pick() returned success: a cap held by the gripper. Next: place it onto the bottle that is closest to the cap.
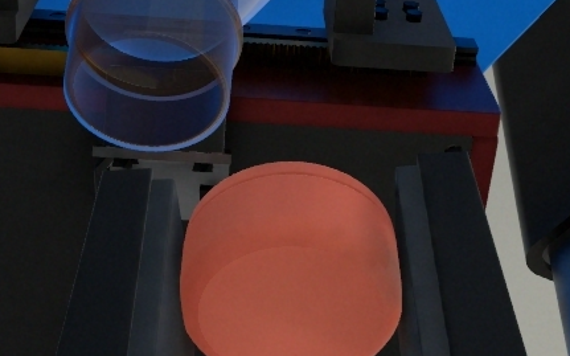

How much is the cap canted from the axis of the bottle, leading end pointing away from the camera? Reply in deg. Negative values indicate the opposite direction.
10
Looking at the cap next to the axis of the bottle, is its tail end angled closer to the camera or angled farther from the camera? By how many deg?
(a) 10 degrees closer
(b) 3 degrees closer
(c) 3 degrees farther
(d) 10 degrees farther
a
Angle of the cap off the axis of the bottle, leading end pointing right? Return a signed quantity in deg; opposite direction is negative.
1
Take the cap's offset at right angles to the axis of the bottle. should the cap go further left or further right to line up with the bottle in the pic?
further left
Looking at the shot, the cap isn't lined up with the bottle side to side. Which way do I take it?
Left
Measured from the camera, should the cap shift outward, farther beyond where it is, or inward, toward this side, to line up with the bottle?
Inward
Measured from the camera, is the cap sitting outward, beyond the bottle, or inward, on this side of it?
Outward
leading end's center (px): [290, 241]
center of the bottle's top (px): [147, 94]
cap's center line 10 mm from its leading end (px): [290, 290]
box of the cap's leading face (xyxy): [186, 158, 394, 315]
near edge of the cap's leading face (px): [300, 158]
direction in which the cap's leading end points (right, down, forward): [0.00, -0.63, 0.78]
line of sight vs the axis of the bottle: 44 degrees
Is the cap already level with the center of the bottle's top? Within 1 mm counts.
no
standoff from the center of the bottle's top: 24.4 mm
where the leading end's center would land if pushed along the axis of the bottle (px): [289, 119]
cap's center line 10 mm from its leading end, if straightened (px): [290, 299]
